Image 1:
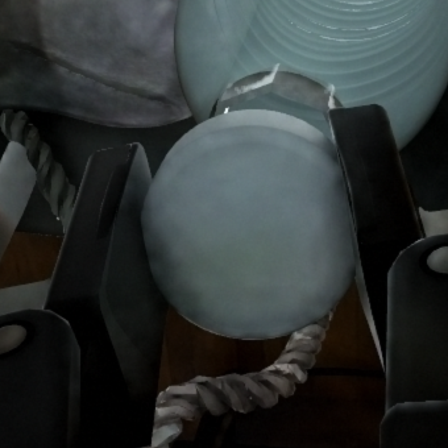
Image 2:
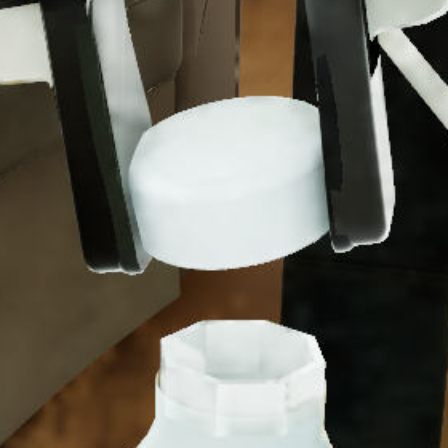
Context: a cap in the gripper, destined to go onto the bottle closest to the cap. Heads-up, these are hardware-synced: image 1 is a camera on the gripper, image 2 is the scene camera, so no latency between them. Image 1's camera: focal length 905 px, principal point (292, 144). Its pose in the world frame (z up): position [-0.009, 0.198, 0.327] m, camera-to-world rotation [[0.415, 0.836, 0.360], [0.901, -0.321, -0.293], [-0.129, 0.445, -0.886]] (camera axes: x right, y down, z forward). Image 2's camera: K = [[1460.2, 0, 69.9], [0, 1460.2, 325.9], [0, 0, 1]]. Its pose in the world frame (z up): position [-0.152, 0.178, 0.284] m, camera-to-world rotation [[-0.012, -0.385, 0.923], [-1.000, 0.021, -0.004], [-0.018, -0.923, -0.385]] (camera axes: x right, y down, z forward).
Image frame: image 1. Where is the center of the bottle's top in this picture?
(275, 153)

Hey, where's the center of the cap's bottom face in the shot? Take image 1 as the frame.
(255, 210)

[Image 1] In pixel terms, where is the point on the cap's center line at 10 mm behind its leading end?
(252, 234)

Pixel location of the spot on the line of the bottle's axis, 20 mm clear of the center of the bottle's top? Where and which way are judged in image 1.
(255, 216)

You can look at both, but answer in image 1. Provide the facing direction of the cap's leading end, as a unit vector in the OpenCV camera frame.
[0.00, -0.24, 0.97]

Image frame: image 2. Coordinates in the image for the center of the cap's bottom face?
(240, 215)

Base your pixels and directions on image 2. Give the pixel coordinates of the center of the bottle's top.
(241, 349)

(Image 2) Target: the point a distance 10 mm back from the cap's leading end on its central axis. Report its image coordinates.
(228, 152)

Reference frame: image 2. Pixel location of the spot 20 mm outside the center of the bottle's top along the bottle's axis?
(245, 220)

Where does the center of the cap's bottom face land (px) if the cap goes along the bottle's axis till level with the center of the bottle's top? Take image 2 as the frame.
(236, 353)

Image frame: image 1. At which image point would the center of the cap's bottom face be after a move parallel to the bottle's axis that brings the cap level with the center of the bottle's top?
(276, 144)

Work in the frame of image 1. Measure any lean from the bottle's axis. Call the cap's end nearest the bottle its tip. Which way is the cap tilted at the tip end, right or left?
Left

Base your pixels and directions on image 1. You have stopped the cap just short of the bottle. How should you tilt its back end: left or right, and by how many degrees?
Left, 3°

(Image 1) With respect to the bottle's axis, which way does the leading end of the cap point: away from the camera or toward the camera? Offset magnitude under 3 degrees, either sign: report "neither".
Away

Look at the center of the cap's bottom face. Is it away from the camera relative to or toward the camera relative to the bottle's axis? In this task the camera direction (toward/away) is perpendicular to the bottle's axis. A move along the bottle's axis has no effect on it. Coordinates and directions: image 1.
Toward

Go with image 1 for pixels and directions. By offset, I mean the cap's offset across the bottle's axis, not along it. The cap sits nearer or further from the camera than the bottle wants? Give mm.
Nearer, 2 mm.
